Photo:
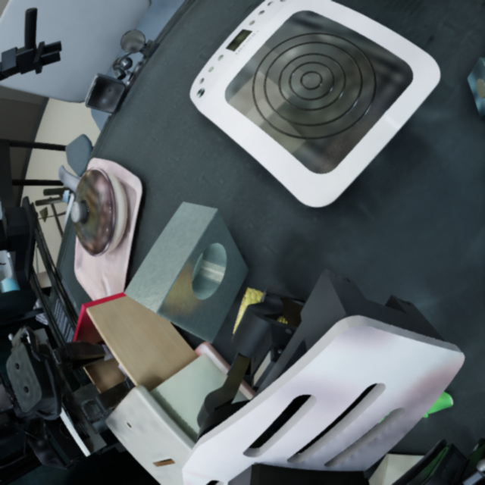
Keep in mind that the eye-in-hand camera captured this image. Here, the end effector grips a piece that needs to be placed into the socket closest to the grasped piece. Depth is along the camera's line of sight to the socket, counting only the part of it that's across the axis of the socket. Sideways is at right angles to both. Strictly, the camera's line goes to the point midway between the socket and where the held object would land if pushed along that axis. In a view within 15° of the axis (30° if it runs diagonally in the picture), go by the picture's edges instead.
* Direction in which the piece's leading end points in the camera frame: [-0.96, -0.26, 0.08]
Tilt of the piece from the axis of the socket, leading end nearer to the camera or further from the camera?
Nearer
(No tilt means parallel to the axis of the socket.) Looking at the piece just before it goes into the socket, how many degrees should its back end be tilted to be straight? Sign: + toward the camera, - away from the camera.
+20°
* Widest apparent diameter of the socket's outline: 59 px
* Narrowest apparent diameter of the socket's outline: 30 px
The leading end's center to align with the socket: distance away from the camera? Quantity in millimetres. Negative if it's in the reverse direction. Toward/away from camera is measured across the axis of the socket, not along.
-11.3
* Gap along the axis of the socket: 25.9 mm
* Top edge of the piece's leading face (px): (246, 286)
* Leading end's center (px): (238, 313)
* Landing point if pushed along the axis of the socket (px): (207, 300)
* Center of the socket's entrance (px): (210, 271)
